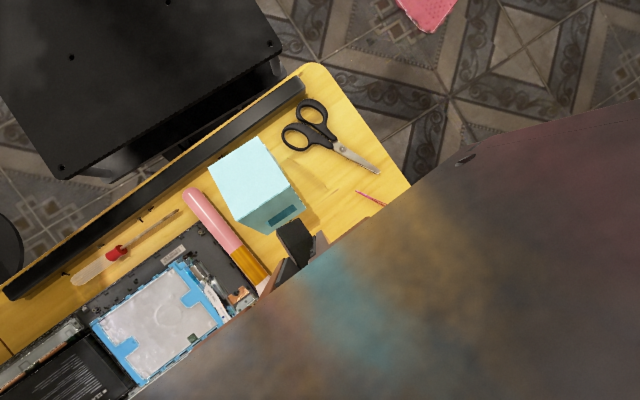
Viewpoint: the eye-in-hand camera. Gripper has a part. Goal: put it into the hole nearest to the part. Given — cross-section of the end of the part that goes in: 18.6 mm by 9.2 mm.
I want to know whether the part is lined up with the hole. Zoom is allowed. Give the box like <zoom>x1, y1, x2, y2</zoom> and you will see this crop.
<zoom>240, 190, 340, 290</zoom>
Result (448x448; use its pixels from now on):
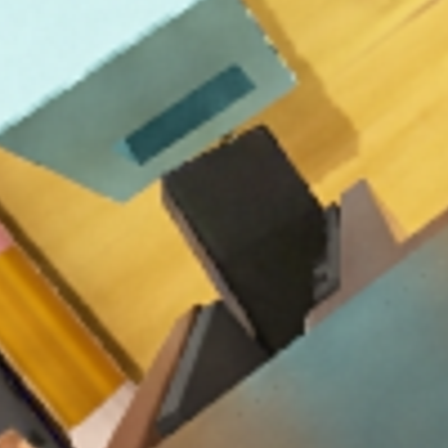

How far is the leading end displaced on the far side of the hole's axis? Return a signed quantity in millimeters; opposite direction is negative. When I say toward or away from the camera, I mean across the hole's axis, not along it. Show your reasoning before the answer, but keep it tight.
Leading end at x=210, y=158, hole at x=186, y=116
Gap along the axis ≈ 10.5 mm
Pushed straight in, it lands at x=177, y=104
Its miss has a component of 14.6 px closer to the camera
Scale that way ≈ 2.4 px/mm
Offset = 14.6 / 2.4 = 6.1 mm
=> -6.1

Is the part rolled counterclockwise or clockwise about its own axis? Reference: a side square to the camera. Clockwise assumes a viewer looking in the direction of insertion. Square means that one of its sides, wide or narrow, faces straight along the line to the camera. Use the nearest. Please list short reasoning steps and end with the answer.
Across its leading end, its midline runs from x=158, y=187 to x=261, y=131
Square to the camera, that would run from x=159, y=191 to x=260, y=126
So it's rolled about 14° clockwise
=> Clockwise

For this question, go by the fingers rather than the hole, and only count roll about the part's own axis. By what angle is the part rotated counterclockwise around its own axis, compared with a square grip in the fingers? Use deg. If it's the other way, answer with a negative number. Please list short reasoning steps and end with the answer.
Across its leading end, its midline runs from x=158, y=187 to x=261, y=131
Square in the fingers, that would run from x=164, y=194 to x=257, y=123
So it's rolled about 27° clockwise
=> -27

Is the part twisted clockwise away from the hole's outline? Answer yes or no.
Yes

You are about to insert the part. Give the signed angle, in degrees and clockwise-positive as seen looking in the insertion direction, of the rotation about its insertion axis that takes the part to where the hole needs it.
-21°

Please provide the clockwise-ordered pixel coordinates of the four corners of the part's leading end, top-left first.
x=157, y=175, x=263, y=119, x=259, y=144, x=158, y=198

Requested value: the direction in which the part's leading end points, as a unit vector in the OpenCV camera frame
[-0.56, -0.76, 0.34]
